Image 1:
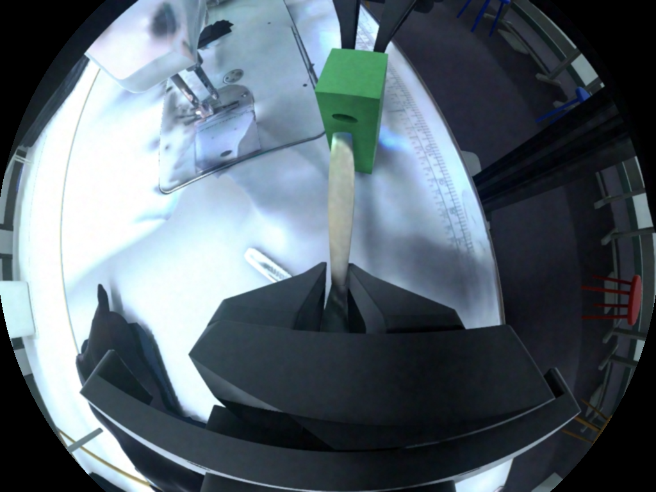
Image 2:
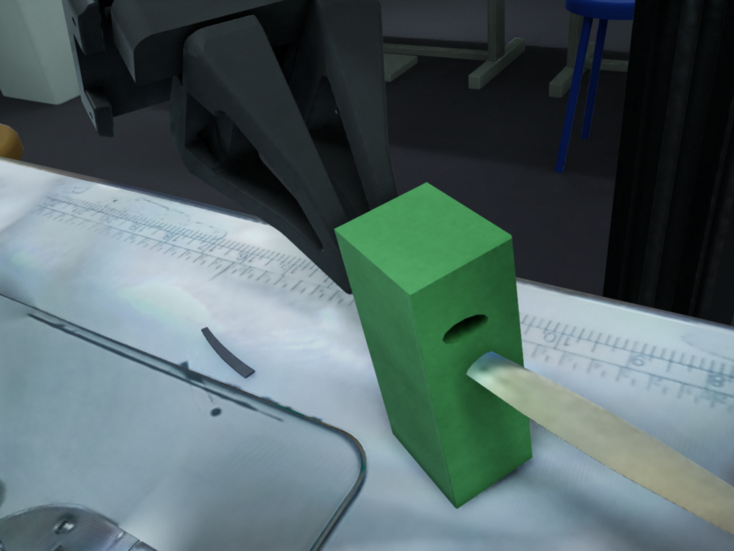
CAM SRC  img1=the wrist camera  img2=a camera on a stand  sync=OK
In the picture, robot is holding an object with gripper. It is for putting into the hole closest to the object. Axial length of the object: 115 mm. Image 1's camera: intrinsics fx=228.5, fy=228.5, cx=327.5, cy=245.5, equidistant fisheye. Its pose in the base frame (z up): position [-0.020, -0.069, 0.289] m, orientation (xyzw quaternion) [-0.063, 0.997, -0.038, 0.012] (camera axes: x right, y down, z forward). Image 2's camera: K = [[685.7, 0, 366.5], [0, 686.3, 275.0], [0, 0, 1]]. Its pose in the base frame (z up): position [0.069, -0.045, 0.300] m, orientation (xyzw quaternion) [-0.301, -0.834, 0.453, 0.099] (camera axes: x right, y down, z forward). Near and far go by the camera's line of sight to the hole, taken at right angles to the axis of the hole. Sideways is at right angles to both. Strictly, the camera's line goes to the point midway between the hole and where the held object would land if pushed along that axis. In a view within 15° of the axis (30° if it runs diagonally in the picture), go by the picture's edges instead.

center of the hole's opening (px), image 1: [344, 118]
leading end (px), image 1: [342, 134]
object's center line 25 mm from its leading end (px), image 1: [341, 176]
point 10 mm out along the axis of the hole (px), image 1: [340, 133]
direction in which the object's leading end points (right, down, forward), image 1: [0.03, -1.00, 0.07]
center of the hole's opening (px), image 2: [465, 329]
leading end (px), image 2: [480, 363]
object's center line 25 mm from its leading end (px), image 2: [567, 415]
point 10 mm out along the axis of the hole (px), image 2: [491, 351]
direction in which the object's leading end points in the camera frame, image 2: [-0.66, -0.37, 0.65]
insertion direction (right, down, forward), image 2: [-0.50, -0.45, 0.74]
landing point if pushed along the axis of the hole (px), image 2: [466, 351]
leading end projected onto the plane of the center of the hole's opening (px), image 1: [344, 126]
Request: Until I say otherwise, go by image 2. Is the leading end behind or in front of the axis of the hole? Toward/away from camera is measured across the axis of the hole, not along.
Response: behind
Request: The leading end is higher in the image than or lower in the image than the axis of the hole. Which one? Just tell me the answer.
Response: lower
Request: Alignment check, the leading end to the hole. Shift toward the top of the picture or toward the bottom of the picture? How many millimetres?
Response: up, 4.0 mm
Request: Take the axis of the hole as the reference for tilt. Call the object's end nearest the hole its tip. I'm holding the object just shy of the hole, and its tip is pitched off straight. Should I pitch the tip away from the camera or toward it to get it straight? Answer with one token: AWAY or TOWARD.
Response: AWAY
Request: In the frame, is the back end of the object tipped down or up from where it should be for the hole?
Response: up
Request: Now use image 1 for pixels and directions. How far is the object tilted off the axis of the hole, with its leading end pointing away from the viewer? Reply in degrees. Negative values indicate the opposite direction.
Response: +1
